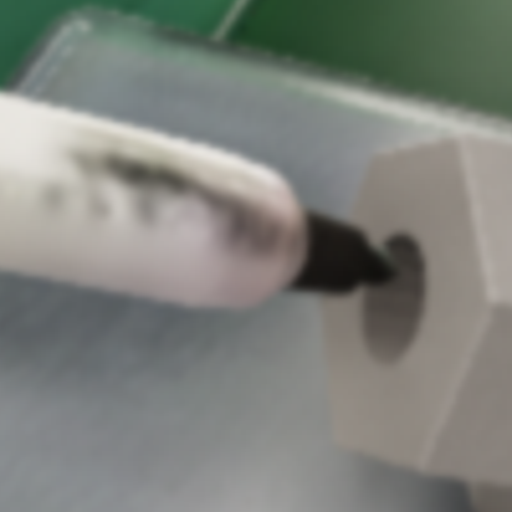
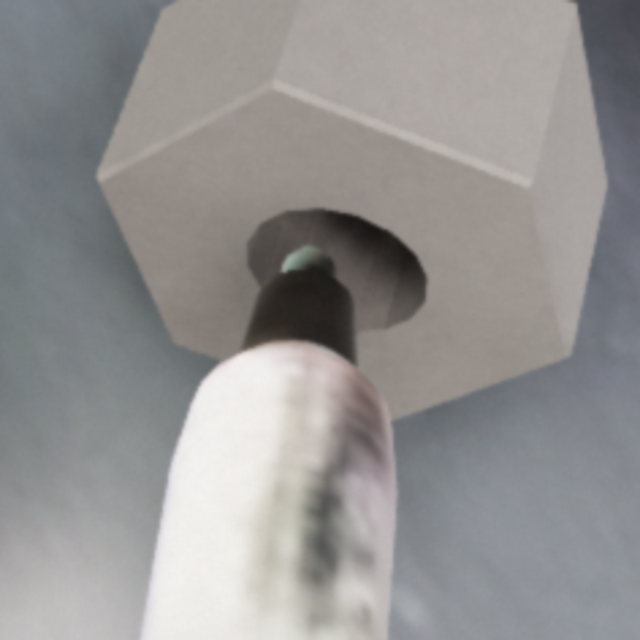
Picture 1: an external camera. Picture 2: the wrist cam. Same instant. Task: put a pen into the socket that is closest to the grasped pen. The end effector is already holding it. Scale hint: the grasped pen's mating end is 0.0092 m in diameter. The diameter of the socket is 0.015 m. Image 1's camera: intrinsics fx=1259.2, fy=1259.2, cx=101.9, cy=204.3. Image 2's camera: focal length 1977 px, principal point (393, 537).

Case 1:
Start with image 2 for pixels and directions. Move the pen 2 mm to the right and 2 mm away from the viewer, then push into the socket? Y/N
No. Tilt the pen's back end 7° to the left and 12° away from the viewer, pivoting on its leading end. Then make that move, and guide it straight in.
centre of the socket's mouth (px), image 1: (392, 298)
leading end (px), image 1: (392, 270)
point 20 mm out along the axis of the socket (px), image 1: (226, 270)
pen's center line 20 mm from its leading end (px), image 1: (245, 237)
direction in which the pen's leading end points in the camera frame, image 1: [0.88, 0.20, 0.44]
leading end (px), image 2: (311, 254)
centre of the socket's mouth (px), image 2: (336, 272)
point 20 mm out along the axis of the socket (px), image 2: (277, 469)
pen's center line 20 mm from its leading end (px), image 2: (290, 429)
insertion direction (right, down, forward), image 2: [0.21, -0.83, 0.52]
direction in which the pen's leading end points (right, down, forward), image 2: [0.05, -0.74, 0.67]
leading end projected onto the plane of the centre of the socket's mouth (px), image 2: (313, 248)
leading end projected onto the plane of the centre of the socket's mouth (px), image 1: (397, 271)
